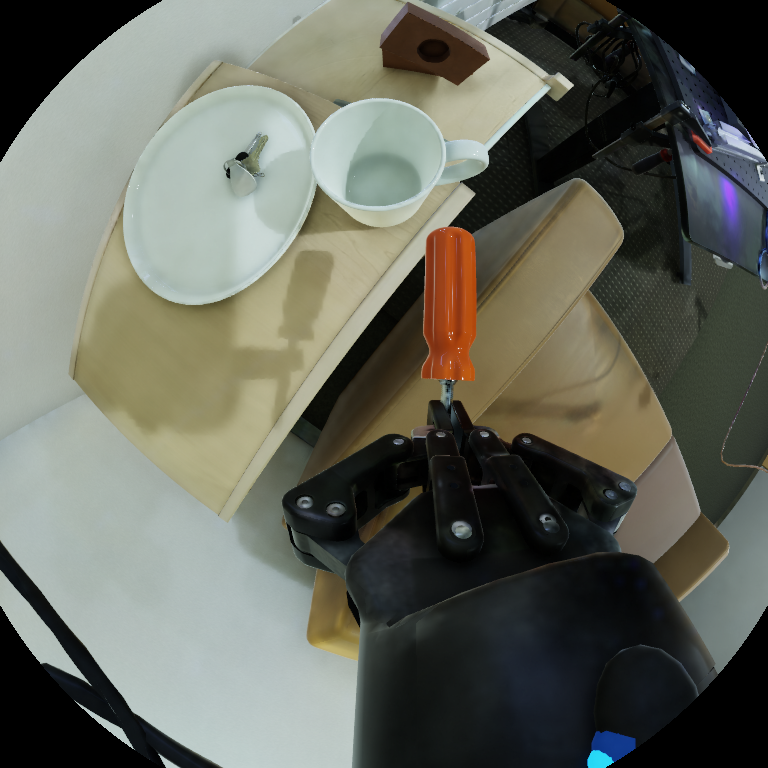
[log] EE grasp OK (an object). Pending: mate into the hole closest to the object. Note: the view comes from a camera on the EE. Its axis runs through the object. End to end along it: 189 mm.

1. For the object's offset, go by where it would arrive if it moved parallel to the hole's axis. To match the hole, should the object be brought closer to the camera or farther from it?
Farther
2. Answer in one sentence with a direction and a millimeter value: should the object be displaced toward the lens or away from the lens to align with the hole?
It should be displaced 9.2 mm away from the lens.
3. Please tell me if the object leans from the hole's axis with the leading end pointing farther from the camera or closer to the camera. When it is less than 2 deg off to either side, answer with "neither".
neither
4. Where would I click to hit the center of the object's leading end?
(450, 234)
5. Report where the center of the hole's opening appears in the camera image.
(433, 51)
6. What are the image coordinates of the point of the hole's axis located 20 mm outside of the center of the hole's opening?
(434, 59)
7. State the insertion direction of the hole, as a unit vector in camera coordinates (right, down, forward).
[0.04, -1.00, -0.01]
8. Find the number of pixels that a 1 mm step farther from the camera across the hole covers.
0.7
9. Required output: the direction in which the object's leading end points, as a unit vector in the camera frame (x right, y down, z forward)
[0.05, -1.00, -0.02]
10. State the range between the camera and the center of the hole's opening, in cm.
37.0 cm
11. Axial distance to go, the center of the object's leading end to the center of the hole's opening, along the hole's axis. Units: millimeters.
Hard to tell at this size: about 213 to 251 mm. A closer look would settle it.
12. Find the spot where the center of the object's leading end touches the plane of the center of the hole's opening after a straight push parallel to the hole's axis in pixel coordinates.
(435, 44)
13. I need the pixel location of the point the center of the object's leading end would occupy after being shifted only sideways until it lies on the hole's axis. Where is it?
(446, 241)
